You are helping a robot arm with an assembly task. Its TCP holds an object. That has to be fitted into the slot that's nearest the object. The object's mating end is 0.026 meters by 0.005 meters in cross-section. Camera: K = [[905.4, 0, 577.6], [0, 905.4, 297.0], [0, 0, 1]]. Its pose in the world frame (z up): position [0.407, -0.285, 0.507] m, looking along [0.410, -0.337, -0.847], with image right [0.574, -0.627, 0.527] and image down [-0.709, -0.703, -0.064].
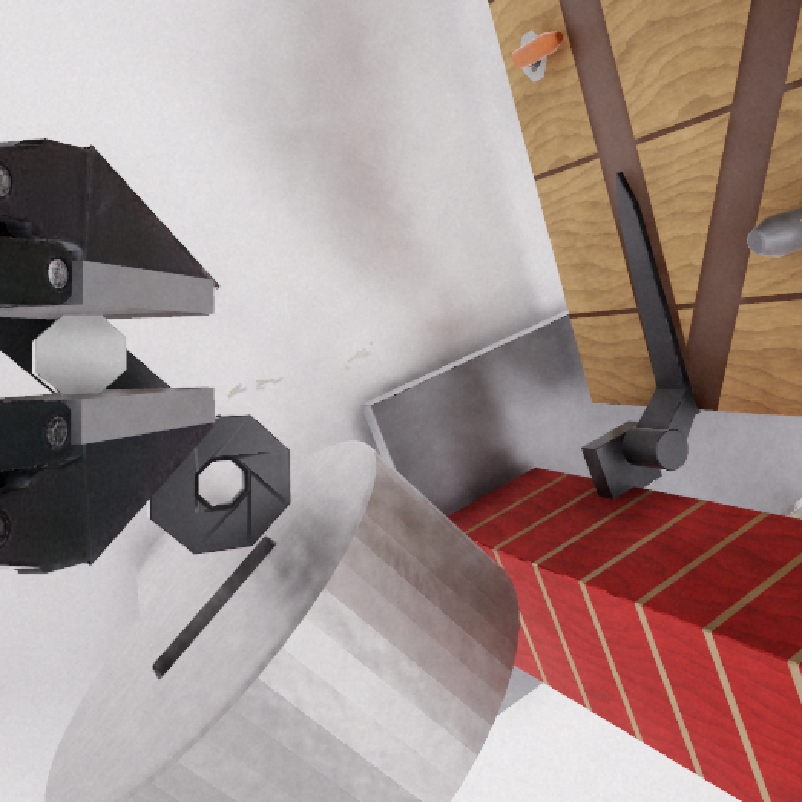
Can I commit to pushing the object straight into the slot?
Not yet. Move the object 17.6 mm toward the bottom of the picture and 3.3 mm further from the camera. Then guide it straight in.
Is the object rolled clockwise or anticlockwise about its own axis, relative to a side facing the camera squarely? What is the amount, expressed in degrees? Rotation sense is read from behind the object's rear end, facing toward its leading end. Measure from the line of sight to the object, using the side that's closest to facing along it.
2.7 degrees anticlockwise
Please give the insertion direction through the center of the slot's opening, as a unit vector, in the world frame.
[0.00, -1.00, 0.00]
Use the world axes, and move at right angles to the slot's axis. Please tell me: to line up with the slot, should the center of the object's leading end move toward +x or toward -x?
-x
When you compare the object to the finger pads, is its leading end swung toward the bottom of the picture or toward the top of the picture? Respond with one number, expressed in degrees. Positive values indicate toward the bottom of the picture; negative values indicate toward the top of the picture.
45.3
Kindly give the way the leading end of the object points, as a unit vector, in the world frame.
[-0.01, -1.00, 0.00]
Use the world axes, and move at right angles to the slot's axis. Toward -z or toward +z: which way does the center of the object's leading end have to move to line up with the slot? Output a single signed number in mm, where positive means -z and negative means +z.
3.2
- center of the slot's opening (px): (215, 603)
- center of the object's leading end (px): (269, 523)
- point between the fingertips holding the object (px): (137, 353)
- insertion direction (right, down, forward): [0.63, 0.70, 0.34]
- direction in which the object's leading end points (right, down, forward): [0.62, 0.71, 0.33]
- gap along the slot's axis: 3.6 mm
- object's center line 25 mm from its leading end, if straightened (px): (173, 442)
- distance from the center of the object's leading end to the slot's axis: 17.9 mm
